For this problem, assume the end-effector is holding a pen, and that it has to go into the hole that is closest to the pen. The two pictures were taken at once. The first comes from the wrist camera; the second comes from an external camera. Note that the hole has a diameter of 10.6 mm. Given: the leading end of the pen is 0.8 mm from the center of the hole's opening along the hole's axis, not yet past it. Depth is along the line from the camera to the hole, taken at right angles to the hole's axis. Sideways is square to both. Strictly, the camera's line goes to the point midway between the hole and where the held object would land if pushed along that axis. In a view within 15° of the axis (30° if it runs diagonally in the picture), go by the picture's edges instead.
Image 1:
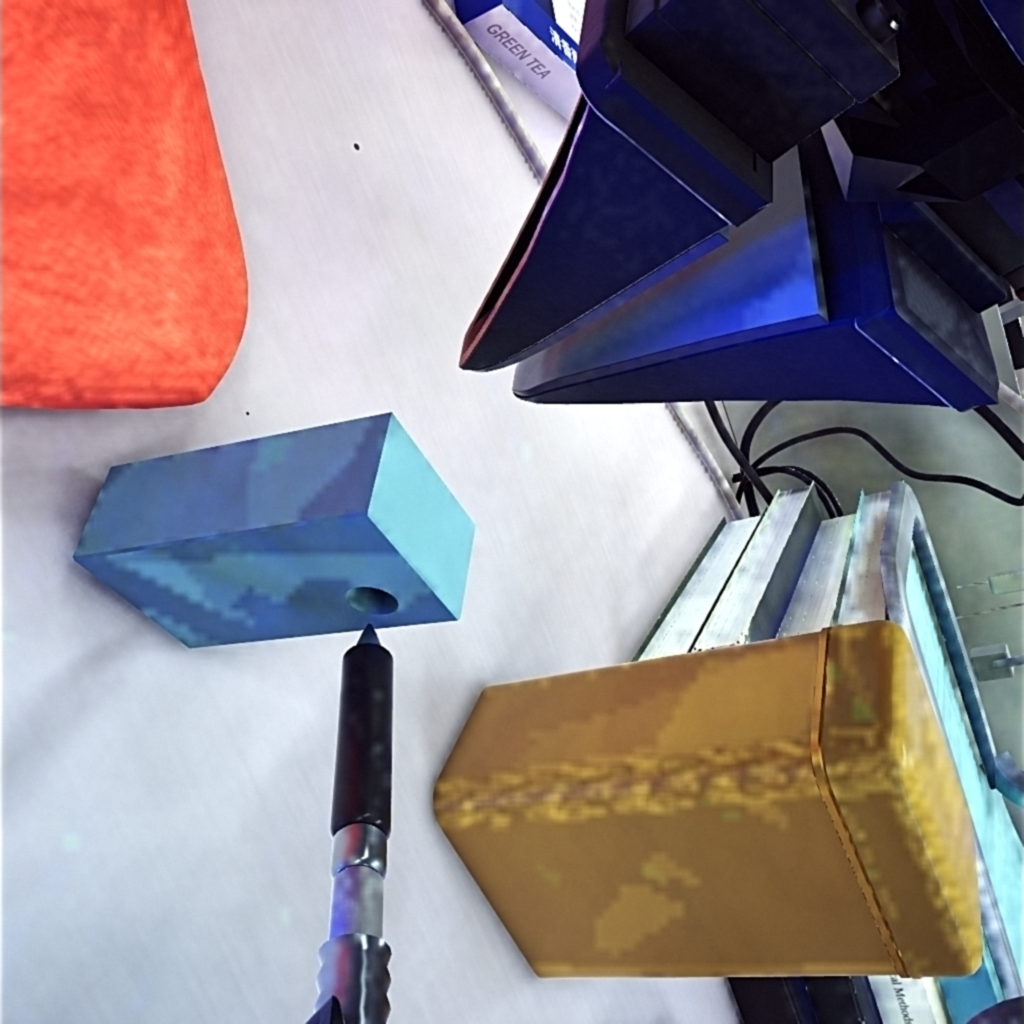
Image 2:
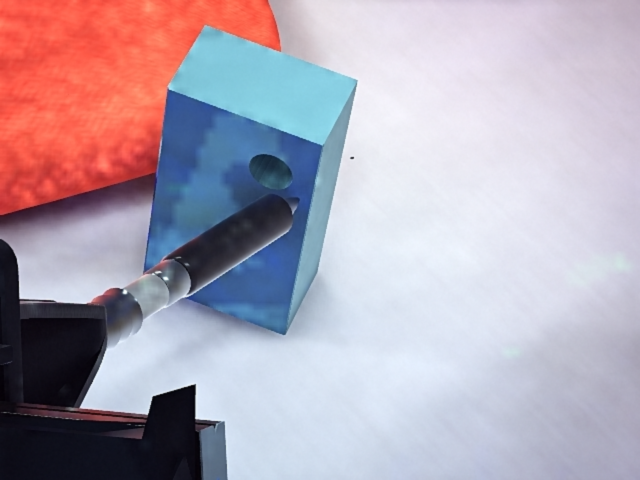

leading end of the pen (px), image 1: (369, 625)
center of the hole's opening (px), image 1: (371, 601)
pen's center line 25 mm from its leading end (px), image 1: (365, 715)
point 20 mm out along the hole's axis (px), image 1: (351, 693)
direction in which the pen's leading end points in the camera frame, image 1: [-0.08, -0.58, 0.81]
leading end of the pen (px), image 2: (297, 199)
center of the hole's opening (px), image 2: (270, 171)
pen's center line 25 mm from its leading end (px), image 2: (241, 235)
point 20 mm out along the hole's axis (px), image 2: (238, 230)
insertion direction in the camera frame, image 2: [0.34, -0.67, 0.66]
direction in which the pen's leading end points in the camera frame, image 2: [0.49, -0.33, 0.80]
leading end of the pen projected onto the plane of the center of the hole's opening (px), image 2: (299, 197)
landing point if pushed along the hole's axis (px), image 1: (370, 622)

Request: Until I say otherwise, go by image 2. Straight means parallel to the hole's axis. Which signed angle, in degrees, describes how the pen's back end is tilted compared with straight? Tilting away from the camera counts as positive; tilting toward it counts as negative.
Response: -15°

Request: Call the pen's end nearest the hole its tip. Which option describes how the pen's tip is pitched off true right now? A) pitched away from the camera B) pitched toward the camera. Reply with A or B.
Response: A

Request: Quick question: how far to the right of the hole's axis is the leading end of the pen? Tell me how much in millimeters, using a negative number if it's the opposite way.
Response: 8.5

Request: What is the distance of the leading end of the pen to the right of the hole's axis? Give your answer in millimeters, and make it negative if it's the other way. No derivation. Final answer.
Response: 8.5

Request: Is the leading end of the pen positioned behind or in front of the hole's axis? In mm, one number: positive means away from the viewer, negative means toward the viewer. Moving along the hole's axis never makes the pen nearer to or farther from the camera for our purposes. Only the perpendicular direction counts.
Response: 3.0

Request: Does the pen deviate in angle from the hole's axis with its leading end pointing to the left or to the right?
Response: right

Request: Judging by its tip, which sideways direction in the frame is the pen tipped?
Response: Right

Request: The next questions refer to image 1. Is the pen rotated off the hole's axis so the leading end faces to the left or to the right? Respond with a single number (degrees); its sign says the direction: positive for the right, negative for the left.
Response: -7

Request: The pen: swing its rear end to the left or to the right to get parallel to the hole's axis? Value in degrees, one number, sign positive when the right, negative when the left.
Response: -7
